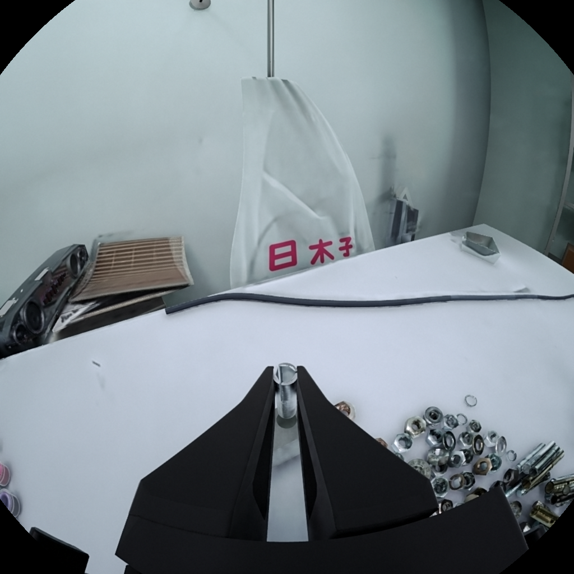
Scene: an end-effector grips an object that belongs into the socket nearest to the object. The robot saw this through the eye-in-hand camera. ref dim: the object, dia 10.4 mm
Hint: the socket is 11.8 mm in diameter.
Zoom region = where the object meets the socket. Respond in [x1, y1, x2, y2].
[230, 350, 330, 450]
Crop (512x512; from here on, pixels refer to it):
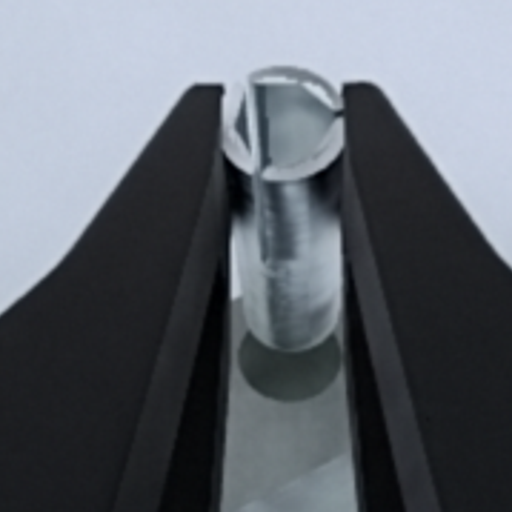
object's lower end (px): (291, 308)
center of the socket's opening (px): (289, 356)
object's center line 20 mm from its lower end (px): (288, 244)
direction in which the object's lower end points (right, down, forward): [0.02, 0.74, 0.68]
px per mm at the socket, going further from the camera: 7.5
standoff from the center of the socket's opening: 7.5 mm
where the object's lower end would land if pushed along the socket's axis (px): (291, 337)
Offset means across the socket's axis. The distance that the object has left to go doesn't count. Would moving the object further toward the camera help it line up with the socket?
Yes
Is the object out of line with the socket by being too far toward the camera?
No
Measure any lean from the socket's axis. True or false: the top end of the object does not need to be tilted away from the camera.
False
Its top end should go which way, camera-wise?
Away from the camera.
